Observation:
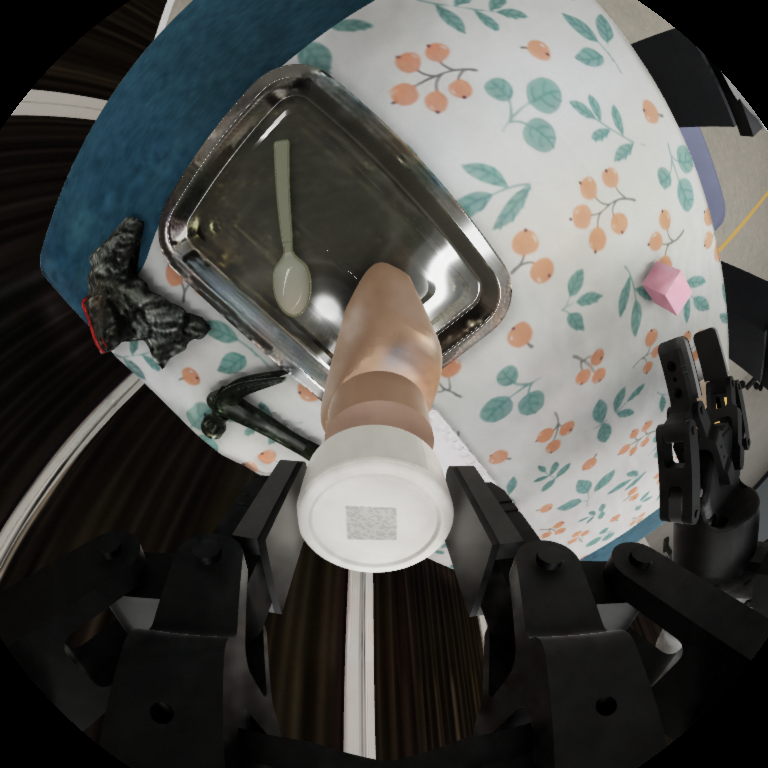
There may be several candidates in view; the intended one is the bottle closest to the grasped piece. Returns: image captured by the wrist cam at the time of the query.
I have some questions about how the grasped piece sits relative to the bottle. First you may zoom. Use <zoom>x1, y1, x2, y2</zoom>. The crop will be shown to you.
<zoom>290, 390, 520, 620</zoom>
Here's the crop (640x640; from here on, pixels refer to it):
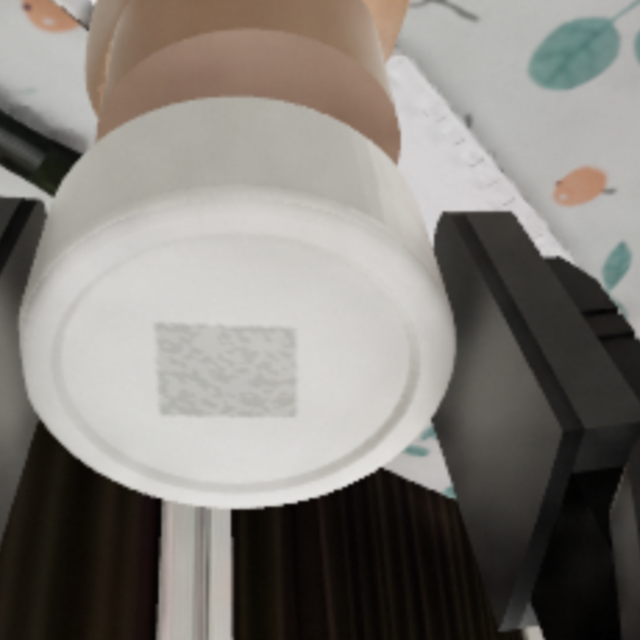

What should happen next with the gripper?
Tilt the grasped piece's back end 13 degrees further from the camera, pivoting on its leading end. Shift the grasped piece 1.7 mm to the right and 1.5 mm nearer to the camera. Then push it straight on.

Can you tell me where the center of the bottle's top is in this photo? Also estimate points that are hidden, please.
(248, 156)

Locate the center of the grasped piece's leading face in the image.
(235, 266)

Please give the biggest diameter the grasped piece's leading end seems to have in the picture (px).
382

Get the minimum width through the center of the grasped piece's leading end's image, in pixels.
304

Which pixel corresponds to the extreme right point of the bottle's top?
(402, 152)

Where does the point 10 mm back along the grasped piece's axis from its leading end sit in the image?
(235, 326)

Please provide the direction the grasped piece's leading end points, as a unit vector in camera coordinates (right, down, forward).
[-0.03, -0.32, 0.95]

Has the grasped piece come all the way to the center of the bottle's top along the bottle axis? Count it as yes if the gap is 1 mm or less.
No

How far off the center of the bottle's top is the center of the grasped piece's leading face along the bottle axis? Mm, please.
15.9 mm

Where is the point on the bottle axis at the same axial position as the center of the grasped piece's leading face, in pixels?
(251, 257)

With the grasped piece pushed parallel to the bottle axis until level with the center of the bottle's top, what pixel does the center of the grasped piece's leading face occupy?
(234, 165)
